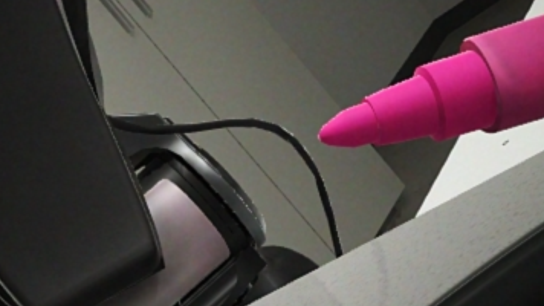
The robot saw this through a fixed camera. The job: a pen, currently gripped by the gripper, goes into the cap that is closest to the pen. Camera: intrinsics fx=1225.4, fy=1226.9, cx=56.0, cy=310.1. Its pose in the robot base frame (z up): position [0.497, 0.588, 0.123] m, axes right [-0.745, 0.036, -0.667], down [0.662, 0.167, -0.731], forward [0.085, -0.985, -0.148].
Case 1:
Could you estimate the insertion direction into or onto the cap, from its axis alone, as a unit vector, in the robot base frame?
[0.99, 0.14, 0.04]
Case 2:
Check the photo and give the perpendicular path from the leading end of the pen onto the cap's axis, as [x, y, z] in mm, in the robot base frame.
[-0.1, -0.2, 2.9]
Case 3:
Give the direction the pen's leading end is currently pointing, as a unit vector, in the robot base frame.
[0.91, 0.02, 0.42]
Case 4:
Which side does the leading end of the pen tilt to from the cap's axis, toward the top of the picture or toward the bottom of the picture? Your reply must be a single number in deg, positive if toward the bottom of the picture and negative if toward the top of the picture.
-24
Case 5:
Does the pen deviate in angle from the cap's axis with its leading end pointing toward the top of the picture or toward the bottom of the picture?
up
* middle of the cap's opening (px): (195, 218)
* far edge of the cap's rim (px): (189, 224)
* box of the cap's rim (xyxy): [167, 185, 223, 251]
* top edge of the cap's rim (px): (167, 186)
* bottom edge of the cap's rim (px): (223, 251)
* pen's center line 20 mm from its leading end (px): (446, 98)
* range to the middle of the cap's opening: 18.4 cm
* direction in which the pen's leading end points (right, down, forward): [-0.96, 0.29, -0.01]
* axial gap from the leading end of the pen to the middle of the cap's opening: 22.3 mm
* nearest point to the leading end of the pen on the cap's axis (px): (307, 122)
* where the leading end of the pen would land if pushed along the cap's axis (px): (207, 233)
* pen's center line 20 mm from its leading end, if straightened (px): (418, 53)
